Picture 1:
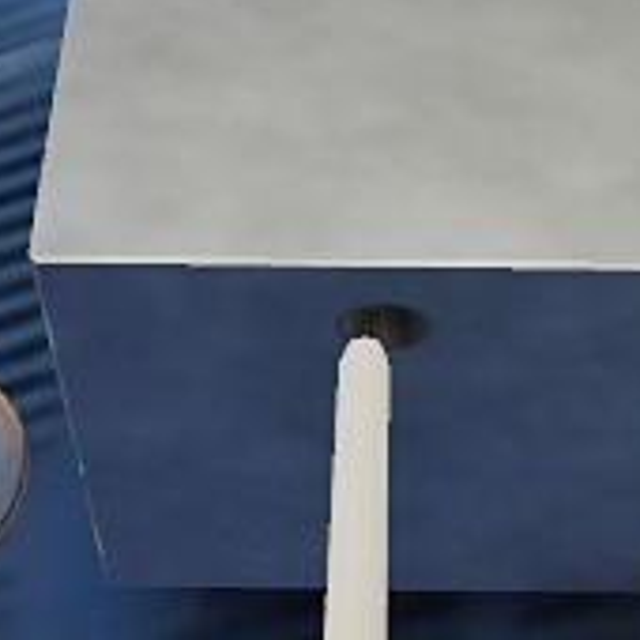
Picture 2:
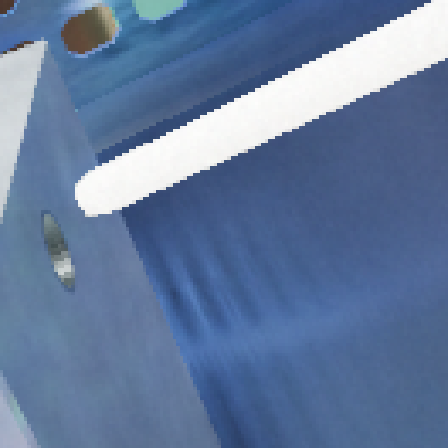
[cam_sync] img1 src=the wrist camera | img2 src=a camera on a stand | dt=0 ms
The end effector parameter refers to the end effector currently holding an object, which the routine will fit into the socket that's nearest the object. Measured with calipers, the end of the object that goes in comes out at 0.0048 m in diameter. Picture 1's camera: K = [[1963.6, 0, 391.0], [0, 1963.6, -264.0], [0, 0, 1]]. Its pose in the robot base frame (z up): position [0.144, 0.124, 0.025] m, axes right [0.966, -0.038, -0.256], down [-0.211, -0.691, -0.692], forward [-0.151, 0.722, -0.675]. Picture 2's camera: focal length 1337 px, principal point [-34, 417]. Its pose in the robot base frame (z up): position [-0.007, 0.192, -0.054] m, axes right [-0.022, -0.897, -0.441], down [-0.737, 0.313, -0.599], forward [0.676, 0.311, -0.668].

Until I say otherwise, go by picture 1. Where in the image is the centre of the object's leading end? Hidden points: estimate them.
[364, 348]
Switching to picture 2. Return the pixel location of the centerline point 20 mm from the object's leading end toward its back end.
[263, 114]
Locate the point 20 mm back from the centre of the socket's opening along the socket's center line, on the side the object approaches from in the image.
[238, 188]
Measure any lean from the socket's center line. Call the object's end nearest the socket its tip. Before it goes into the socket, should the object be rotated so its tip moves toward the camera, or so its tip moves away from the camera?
It should be rotated so its tip moves toward the camera.
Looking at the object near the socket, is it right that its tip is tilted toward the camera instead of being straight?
No
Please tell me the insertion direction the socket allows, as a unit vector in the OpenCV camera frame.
[-0.90, 0.28, 0.34]
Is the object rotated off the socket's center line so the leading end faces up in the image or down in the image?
down
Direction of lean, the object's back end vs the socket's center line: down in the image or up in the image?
up
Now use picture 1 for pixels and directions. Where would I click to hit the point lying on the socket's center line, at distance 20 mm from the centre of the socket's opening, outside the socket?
[381, 530]
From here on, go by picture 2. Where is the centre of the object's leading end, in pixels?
[82, 200]
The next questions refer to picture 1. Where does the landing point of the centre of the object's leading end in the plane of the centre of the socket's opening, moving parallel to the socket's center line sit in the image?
[365, 299]
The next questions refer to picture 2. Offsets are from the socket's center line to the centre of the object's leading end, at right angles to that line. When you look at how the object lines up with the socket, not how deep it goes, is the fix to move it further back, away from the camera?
Yes
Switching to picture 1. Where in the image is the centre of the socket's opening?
[384, 327]
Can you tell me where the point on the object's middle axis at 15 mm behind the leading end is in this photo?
[359, 495]
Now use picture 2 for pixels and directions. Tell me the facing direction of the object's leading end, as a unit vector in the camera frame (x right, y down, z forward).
[-0.84, 0.36, 0.40]
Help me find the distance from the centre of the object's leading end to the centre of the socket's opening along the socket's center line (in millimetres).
5
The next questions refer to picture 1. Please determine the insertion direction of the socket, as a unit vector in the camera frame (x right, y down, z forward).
[0.01, -0.70, 0.71]
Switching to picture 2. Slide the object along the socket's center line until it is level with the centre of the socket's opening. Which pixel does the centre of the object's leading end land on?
[37, 216]
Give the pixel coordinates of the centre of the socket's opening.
[58, 251]
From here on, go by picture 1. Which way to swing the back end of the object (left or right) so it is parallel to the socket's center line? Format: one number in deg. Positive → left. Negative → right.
-0.5
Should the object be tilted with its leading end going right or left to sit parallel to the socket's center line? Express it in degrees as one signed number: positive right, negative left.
-0.5
